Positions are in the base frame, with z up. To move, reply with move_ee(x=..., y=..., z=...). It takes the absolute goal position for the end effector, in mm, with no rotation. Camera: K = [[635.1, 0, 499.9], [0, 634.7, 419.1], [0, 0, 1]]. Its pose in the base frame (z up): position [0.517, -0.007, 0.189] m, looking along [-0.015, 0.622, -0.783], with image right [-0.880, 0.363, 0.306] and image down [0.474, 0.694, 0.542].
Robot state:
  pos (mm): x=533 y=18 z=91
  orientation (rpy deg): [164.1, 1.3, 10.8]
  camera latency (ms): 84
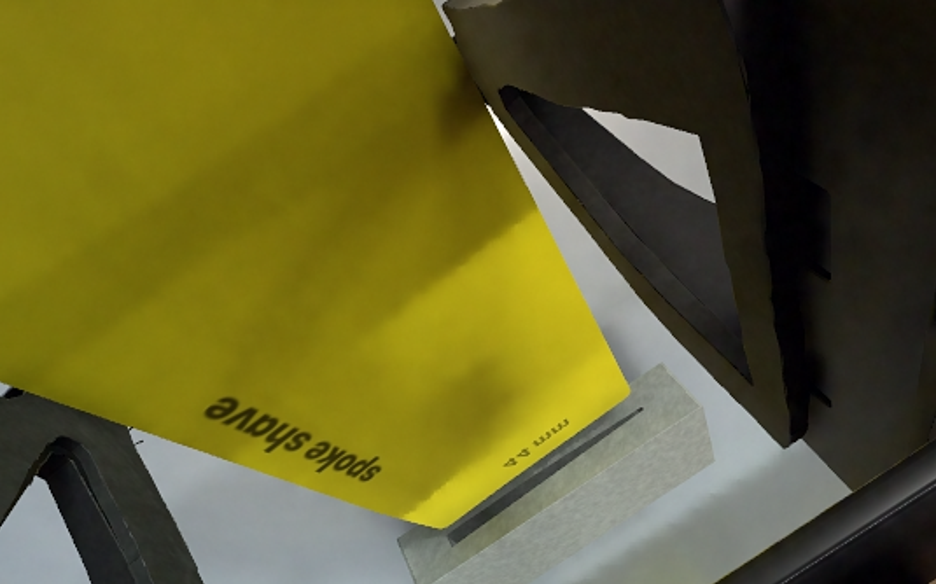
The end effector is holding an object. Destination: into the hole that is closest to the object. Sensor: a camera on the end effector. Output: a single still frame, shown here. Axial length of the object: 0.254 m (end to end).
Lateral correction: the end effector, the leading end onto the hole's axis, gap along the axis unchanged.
move_ee(x=533, y=18, z=91)
